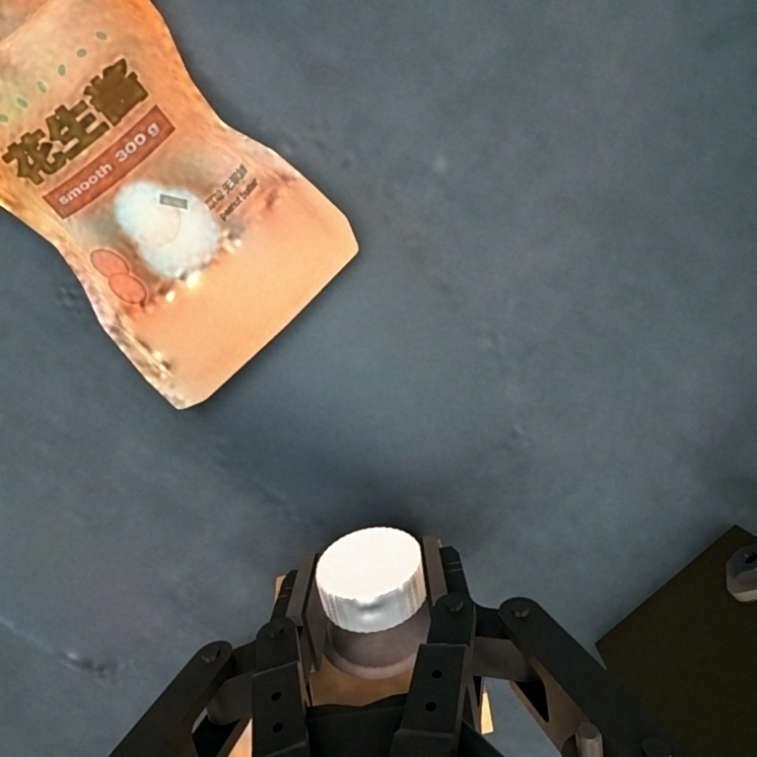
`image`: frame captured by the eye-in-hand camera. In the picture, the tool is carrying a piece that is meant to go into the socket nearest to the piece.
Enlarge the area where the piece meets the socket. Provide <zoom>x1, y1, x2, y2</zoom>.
<zoom>290, 510, 510, 730</zoom>
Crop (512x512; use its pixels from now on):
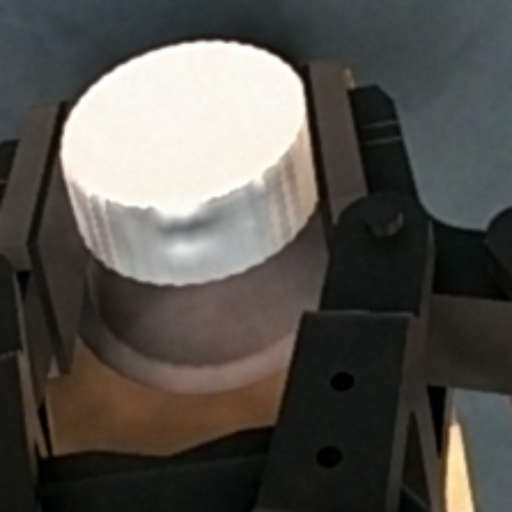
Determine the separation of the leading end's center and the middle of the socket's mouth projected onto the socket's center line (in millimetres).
17.0
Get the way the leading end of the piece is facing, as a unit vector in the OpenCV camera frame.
[0.18, 0.93, 0.32]
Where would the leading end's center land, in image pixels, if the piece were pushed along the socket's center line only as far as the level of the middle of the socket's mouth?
(219, 259)
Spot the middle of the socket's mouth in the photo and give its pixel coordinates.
(212, 244)
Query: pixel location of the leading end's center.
(199, 187)
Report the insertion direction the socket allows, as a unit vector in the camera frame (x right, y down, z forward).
[0.19, 0.87, 0.45]
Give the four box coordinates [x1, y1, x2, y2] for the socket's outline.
[87, 142, 339, 366]
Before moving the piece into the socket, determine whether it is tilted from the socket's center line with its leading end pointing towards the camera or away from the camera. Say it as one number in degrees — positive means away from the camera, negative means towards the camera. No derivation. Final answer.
-8
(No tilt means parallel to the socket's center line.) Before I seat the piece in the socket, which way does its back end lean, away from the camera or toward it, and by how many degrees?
Away from the camera, by 8 degrees.
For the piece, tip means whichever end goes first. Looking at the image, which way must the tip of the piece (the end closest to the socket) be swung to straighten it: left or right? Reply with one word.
right
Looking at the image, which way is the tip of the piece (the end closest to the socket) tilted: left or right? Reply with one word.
left
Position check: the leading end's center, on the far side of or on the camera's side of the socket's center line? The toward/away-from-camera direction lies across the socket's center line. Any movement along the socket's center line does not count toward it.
camera's side
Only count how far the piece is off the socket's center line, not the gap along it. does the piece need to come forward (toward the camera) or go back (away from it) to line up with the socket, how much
back, 3.2 mm
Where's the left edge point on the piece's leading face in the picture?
(78, 223)
